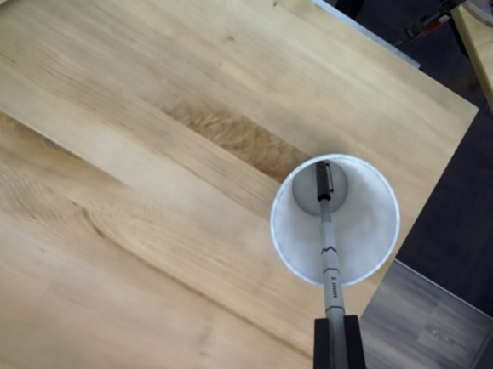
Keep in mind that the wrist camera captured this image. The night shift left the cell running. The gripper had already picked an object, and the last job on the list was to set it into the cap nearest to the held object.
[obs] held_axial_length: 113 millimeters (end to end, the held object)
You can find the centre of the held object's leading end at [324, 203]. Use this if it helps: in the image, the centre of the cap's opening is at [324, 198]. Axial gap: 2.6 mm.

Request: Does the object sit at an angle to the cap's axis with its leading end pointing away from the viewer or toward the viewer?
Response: away
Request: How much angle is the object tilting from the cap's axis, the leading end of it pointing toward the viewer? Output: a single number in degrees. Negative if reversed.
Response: -7
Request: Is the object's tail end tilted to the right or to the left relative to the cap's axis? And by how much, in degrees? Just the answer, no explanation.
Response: 0°
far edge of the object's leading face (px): [324, 207]
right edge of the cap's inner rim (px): [330, 198]
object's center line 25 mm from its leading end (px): [326, 225]
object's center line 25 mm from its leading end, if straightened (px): [326, 227]
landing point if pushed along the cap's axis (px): [324, 200]
